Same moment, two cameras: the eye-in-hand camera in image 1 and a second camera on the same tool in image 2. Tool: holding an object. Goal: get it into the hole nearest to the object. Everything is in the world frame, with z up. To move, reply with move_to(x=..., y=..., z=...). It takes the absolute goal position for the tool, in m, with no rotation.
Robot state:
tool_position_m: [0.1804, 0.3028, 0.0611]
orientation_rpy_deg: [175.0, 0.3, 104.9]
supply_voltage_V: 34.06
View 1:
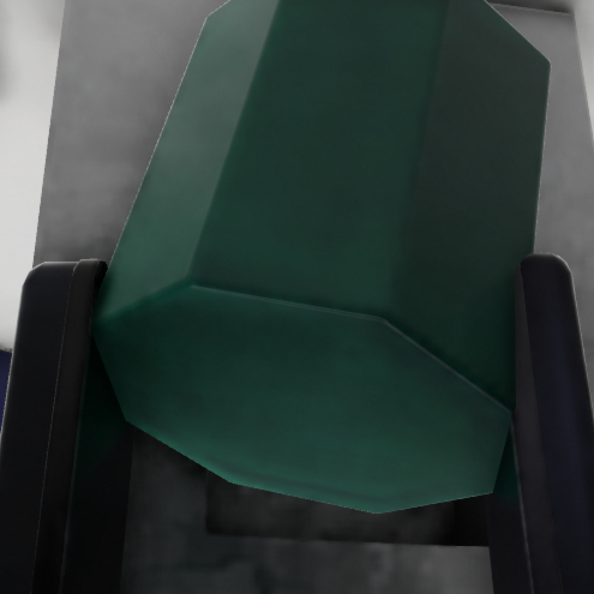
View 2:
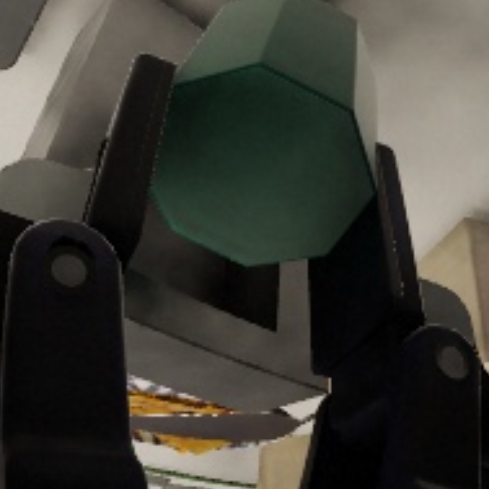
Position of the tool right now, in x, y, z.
[0.1804, 0.3028, 0.0611]
